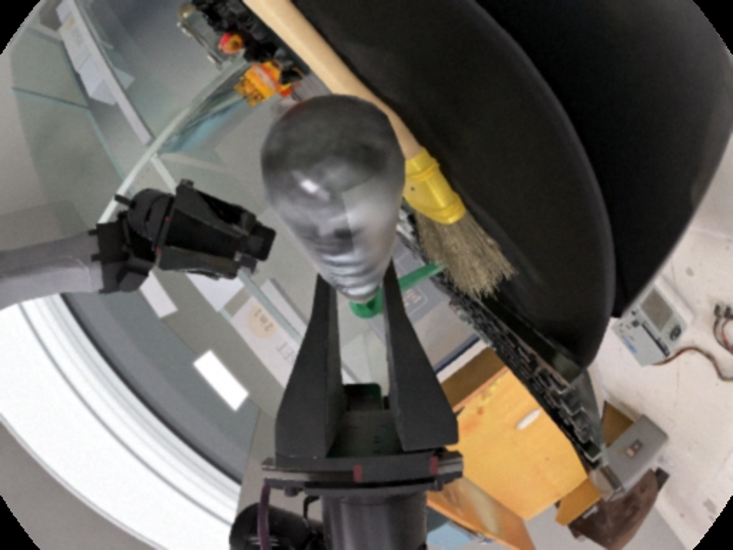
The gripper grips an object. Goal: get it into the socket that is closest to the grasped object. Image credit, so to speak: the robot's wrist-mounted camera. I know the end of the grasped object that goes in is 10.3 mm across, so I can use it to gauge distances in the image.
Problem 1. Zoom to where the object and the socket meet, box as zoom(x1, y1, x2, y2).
zoom(270, 230, 420, 380)
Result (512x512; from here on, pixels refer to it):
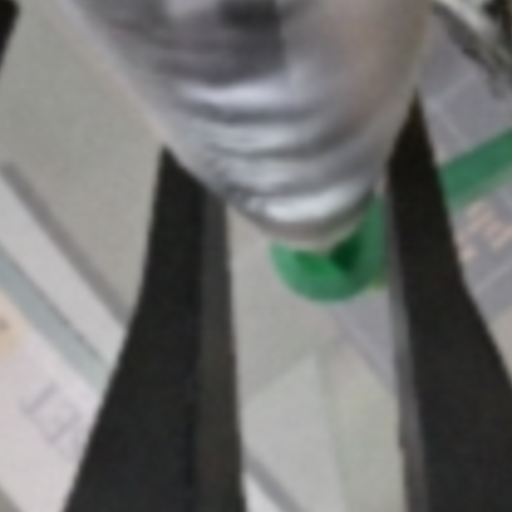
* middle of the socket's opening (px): (326, 244)
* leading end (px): (321, 245)
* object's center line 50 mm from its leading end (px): (308, 187)
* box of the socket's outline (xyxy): [292, 208, 361, 279]
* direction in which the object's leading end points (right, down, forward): [0.03, 0.25, 0.97]
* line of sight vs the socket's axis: 12.6°

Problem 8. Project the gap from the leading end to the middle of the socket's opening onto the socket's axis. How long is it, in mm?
Hard to tell when looking along the axis: about 0 to 19 mm. A side view would settle it.
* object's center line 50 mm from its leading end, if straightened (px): (239, 244)
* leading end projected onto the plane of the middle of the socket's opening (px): (327, 245)

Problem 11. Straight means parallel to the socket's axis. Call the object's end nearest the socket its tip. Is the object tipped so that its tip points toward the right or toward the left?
Its tip points toward the left.

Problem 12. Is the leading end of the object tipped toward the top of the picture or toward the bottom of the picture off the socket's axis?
down

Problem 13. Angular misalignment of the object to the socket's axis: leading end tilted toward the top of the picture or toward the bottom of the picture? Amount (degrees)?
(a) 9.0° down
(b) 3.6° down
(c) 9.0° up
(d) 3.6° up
a
